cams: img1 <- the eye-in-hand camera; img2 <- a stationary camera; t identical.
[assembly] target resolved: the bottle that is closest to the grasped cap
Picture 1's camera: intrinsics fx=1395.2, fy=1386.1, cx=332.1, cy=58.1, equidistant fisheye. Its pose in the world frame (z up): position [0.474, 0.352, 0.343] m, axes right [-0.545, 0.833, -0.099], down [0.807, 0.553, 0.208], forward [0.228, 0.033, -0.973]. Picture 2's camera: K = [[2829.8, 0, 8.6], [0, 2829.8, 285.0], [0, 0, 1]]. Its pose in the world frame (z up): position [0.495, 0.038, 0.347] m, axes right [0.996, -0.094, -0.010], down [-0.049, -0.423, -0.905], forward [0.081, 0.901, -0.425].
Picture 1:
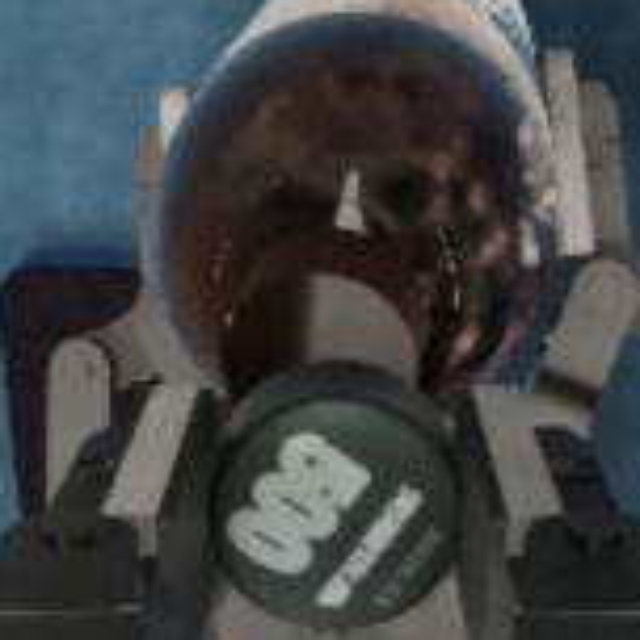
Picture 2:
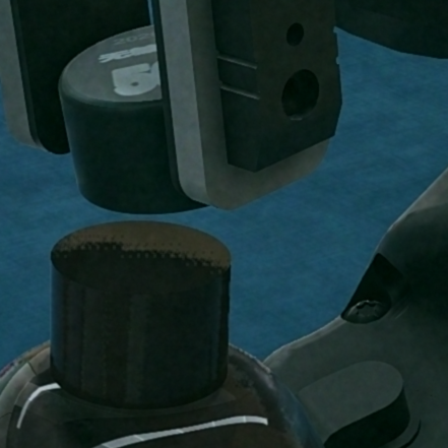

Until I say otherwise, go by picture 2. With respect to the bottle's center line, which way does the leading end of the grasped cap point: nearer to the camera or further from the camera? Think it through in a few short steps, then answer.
Leading end at (180, 167)
10 mm back along its center line: (168, 100)
If it were straight, that would be at (181, 98)
The difference has a component of 1.0 px nearer to the camera
At about 2.76 px/mm, that's 1.0 / 2.76 = 0.4 mm
Its rear end leans asin(0.4 / 10) = 2° that way, so its leading end points further from the camera
Final answer: further
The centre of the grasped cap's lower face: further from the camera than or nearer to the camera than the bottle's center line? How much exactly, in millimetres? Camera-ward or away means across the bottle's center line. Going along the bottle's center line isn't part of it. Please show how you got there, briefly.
Picture 2: leading end at (180, 167), bottle at (140, 255)
Picture 1: leading end at (336, 471), bottle at (317, 365)
Let g be the gap along the axis, d the offset away from picture 2's camera, and s the offset to the right in picture 2
s ≈ 5.1 mm
In picture 2 it looks 11.9 mm out along the axis: 0.91 g + 0.42 d = 11.9
In picture 1 it looks 5.3 mm across the axis (right is positive): 0.88 d - 0.47 s = 5.3
Solving: g = 9.0 mm, d = 8.7 mm
Final answer: further, 8.7 mm
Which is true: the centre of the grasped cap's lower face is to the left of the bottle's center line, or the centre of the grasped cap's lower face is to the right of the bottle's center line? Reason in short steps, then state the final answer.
Leading end at (180, 167), bottle at (140, 255)
Gap along the axis ≈ 9.1 mm
Pushed straight on, it lands at (179, 229)
Its miss has a component of 38.0 px to the right
Scale that way ≈ 7.46 px/mm
Offset = 38.0 / 7.46 = 5.1 mm
Final answer: right
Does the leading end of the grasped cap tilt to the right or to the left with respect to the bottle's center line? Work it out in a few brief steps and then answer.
Leading end at (180, 167)
10 mm back along its center line: (168, 100)
If it were straight, that would be at (181, 98)
The difference has a component of 13.2 px to the left
At about 7.55 px/mm, that's 13.2 / 7.55 = 1.7 mm
Its rear end leans asin(1.7 / 10) = 10° that way, so its leading end points to the right
Final answer: right
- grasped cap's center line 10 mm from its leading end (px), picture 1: (335, 502)
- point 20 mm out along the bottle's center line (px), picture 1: (297, 441)
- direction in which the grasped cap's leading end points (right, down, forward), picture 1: [0.01, -0.05, 1.00]
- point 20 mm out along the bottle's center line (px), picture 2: (142, 115)
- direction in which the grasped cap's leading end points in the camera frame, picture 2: [0.19, 0.88, 0.44]
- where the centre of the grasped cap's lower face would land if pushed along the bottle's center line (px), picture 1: (343, 436)
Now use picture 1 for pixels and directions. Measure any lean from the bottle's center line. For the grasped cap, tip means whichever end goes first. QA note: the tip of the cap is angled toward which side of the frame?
Left
